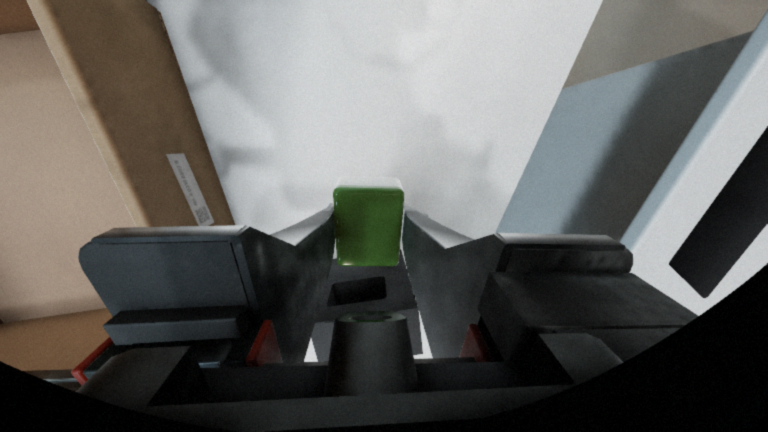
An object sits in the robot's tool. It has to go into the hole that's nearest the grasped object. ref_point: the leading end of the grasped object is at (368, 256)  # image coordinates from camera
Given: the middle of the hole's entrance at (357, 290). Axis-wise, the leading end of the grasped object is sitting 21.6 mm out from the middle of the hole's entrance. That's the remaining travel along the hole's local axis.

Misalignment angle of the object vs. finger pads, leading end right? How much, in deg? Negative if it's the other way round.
-1
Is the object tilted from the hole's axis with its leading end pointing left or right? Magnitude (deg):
Left, 8°
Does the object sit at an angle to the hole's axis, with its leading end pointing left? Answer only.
Yes
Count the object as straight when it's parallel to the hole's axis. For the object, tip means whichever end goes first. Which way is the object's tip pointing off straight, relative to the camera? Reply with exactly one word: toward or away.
away
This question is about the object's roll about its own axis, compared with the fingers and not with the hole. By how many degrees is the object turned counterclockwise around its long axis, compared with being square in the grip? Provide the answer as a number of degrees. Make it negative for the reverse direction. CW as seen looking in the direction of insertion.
-1
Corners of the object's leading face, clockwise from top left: (342, 245), (394, 246), (397, 268), (337, 267)
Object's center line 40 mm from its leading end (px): (369, 189)
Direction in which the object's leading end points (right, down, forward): [-0.04, 0.90, 0.43]
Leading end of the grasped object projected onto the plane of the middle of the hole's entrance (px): (373, 287)
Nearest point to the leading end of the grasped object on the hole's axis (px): (351, 258)
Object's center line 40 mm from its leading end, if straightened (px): (356, 187)
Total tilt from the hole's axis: 13°
